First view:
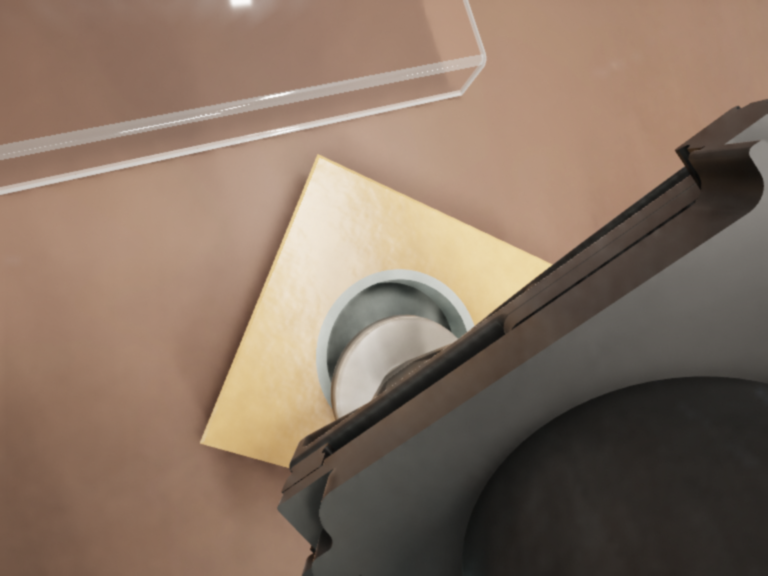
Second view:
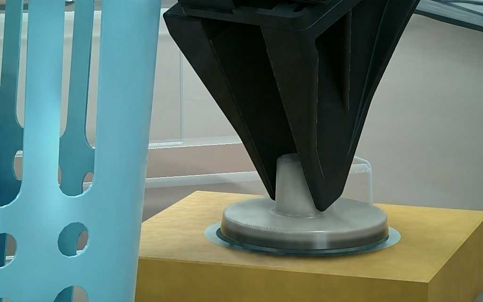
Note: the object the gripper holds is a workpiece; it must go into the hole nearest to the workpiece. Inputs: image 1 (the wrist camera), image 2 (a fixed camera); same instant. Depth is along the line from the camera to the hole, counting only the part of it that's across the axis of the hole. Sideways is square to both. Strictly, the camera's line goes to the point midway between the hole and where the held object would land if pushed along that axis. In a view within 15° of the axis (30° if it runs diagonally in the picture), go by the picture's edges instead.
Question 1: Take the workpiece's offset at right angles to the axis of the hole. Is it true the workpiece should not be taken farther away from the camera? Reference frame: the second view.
No
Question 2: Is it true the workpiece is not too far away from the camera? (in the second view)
Yes
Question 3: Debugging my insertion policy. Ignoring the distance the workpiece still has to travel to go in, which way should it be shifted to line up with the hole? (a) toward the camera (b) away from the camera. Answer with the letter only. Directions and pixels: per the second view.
b
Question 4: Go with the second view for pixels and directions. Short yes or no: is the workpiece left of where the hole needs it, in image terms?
No
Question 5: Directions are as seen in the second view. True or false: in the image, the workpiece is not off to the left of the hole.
True
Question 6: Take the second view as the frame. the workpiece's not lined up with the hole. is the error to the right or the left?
to the right
